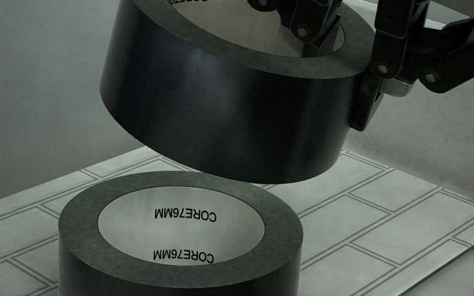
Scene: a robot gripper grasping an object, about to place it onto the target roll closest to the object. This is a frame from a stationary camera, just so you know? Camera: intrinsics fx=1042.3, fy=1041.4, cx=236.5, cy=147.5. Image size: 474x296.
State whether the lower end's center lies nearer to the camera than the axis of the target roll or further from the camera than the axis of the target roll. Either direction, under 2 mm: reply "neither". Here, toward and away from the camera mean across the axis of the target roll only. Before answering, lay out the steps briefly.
Lower end at [222, 111], target roll at [181, 222]
Gap along the axis ≈ 60.9 mm
Pushed straight on, it lands at [214, 234]
Its miss has a component of 10.0 px nearer to the camera
Scale that way ≈ 1.04 px/mm
Offset = 10.0 / 1.04 = 9.6 mm
=> Nearer
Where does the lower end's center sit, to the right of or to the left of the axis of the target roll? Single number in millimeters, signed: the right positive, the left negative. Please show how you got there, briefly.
Lower end at [222, 111], target roll at [181, 222]
Gap along the axis ≈ 60.9 mm
Pushed straight on, it lands at [214, 234]
Its miss has a component of 33.6 px to the right
Scale that way ≈ 2.17 px/mm
Offset = 33.6 / 2.17 = 15.5 mm
=> 15.5
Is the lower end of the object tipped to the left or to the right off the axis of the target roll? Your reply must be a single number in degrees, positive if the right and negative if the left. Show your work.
Lower end at [222, 111]
30 mm back along its center line: [242, 51]
If it were straight, that would be at [227, 45]
The difference has a component of 15.2 px to the right
At about 2.38 px/mm, that's 15.2 / 2.38 = 6.4 mm
Its back end leans asin(6.4 / 30) = 12° that way, so its lower end points to the left
=> -12
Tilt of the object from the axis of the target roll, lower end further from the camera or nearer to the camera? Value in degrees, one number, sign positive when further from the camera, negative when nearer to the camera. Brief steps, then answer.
If it were straight, the object would be seen about 68° from end-on
It's seen about 62° from end-on
Its back end leans 68 - 62 = 6° nearer to the camera, so its lower end points further from the camera
=> 6
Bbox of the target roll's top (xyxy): [58, 170, 303, 287]
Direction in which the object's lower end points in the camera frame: [-0.28, 0.83, 0.49]
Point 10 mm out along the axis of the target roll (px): [182, 203]
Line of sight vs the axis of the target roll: 62°
